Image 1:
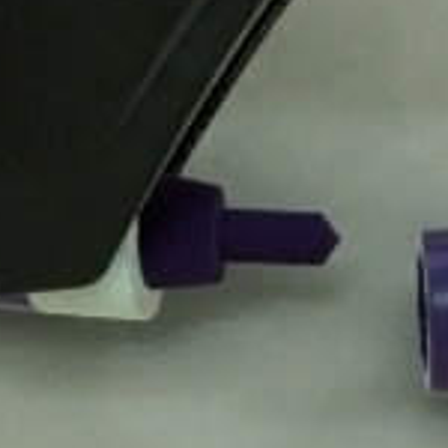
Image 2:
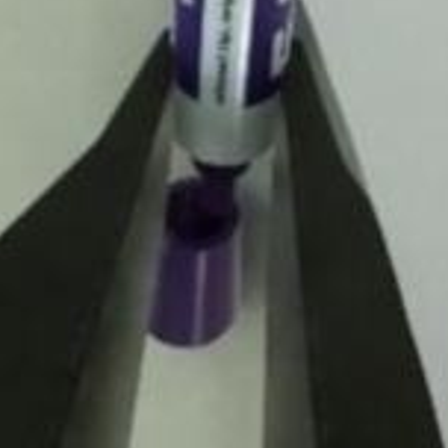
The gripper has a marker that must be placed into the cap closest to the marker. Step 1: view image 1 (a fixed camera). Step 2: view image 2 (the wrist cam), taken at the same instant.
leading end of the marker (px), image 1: [342, 239]
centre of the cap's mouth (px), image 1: [422, 312]
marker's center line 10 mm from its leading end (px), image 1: [240, 235]
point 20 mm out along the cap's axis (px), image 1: [211, 308]
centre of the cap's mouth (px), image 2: [194, 211]
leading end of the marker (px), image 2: [216, 212]
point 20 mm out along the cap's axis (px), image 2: [201, 124]
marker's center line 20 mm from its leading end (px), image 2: [224, 119]
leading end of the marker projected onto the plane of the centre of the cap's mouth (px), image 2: [213, 243]
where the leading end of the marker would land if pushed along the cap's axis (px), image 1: [418, 241]
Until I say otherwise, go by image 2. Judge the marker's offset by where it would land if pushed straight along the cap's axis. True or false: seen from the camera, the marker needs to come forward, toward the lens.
False
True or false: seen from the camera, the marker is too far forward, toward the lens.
True
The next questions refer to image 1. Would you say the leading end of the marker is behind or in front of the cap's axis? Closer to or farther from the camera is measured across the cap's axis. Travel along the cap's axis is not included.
behind
